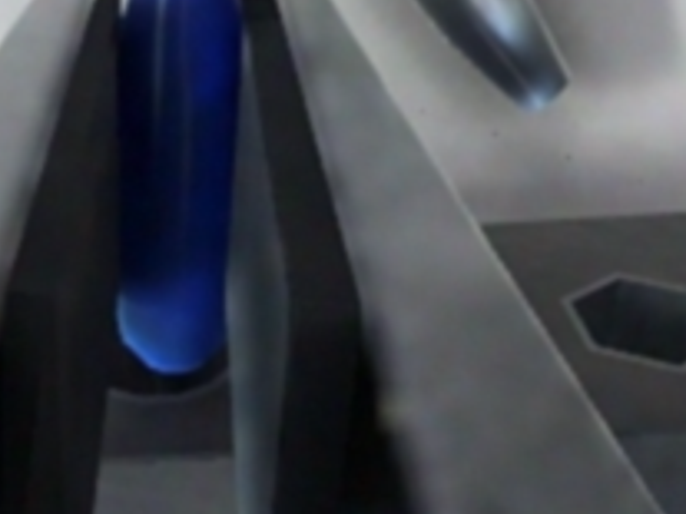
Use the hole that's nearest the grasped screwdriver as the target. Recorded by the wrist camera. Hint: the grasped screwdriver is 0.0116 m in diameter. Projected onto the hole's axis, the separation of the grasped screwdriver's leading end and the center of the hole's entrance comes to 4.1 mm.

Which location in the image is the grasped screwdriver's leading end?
(174, 344)
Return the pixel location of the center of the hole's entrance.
(161, 347)
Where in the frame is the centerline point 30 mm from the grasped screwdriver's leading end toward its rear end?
(182, 98)
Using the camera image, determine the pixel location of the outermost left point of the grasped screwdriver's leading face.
(127, 346)
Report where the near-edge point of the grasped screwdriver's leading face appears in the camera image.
(176, 379)
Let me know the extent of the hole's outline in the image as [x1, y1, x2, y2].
[86, 304, 237, 395]
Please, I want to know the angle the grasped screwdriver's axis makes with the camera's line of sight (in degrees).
44°
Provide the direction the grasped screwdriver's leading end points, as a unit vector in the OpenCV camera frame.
[-0.03, 0.76, 0.65]
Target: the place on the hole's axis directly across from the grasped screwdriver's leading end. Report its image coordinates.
(158, 317)
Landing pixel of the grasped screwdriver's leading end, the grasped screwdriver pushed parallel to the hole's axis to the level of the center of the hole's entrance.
(176, 375)
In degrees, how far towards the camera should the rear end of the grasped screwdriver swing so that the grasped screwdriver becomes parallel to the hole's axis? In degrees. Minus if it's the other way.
-9
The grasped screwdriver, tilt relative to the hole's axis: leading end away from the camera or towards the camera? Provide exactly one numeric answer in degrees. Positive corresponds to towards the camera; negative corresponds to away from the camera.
-9
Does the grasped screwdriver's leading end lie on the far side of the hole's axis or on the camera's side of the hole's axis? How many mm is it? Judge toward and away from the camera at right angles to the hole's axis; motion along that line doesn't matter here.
Camera's side, 5.2 mm
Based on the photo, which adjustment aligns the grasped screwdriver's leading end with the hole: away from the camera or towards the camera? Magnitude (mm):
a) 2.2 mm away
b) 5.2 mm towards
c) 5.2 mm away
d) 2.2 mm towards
c
